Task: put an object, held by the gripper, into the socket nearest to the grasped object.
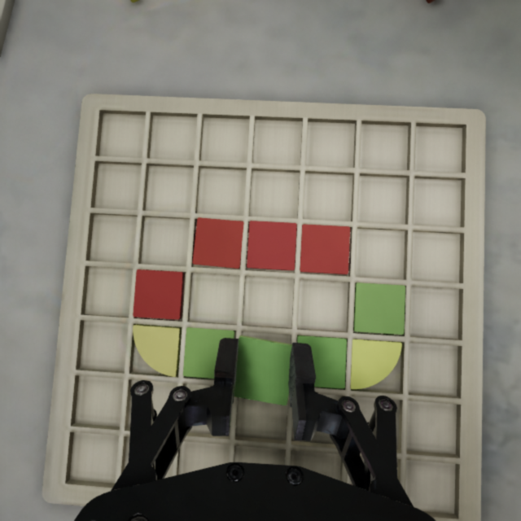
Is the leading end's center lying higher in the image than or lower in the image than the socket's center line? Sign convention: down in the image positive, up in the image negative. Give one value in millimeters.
-1.5

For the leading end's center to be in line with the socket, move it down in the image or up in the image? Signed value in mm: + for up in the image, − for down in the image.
-1.5

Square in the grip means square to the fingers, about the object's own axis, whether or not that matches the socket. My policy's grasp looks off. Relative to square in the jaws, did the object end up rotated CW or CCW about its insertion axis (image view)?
CW

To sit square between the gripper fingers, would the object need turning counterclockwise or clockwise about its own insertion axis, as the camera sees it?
Counterclockwise

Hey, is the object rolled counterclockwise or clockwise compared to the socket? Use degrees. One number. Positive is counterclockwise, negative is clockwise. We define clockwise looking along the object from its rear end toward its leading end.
-6.9

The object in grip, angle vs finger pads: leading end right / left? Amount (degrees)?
Hard to tell from this view: somewhere between 18.0° left and 10.0° right. A closer look or another angle would help.

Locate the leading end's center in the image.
[262, 368]

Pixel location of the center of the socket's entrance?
[265, 358]

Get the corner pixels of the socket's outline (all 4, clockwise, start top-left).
[241, 330], [291, 334], [289, 386], [238, 382]

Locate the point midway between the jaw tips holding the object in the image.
[263, 359]

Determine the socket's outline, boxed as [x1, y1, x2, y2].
[238, 330, 291, 386]

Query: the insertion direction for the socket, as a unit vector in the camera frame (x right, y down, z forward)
[0.04, 0.06, 1.00]

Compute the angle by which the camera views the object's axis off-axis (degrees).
14.8

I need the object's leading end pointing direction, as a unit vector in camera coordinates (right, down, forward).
[-0.03, 0.07, 1.00]

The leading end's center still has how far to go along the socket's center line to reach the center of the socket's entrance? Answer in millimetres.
Can't tell exactly when looking along the axis: roughly 15 to 33 mm. A look from the side would settle it.

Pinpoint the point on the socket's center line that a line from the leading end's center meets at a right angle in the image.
[263, 372]

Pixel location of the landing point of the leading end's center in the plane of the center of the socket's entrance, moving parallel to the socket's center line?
[264, 355]
